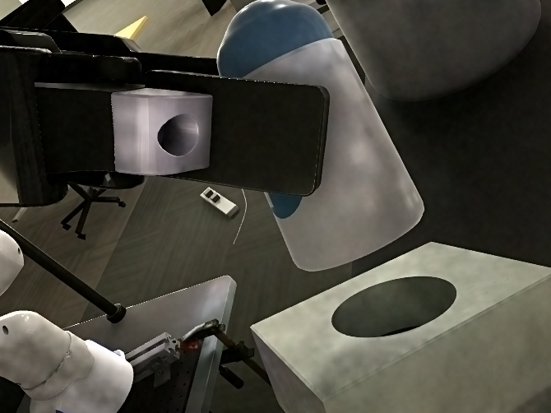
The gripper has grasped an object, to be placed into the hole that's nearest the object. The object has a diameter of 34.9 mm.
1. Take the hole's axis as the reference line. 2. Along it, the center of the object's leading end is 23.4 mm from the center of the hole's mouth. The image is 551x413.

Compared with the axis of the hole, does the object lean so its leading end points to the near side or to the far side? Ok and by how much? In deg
near side, 3.5°
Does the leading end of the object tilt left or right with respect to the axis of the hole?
right
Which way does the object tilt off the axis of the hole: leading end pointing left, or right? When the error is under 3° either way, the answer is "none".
right
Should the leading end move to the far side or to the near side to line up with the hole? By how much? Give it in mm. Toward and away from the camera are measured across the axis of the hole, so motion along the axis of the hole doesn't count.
far side, 10.9 mm
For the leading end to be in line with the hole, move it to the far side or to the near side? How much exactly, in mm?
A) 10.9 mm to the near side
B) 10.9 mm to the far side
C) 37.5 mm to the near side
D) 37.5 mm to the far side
B
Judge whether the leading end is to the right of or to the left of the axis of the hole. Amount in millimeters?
left, 3.0 mm
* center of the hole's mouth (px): (392,304)
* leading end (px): (361,241)
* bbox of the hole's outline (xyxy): [331, 276, 456, 337]
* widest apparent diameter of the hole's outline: 128 px
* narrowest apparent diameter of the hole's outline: 53 px
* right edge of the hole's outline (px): (454,286)
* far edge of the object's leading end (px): (359,227)
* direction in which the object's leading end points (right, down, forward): [0.43, 0.89, 0.18]
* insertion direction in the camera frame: [0.30, 0.92, 0.25]
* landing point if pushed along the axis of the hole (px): (386,323)
